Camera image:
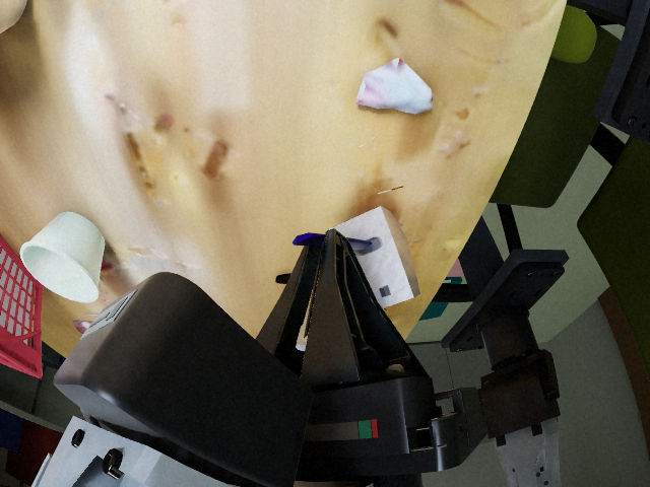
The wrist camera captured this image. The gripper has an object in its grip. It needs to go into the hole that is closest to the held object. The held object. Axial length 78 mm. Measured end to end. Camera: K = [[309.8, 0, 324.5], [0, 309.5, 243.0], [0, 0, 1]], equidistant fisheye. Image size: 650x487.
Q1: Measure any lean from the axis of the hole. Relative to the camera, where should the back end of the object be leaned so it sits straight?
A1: Toward the camera
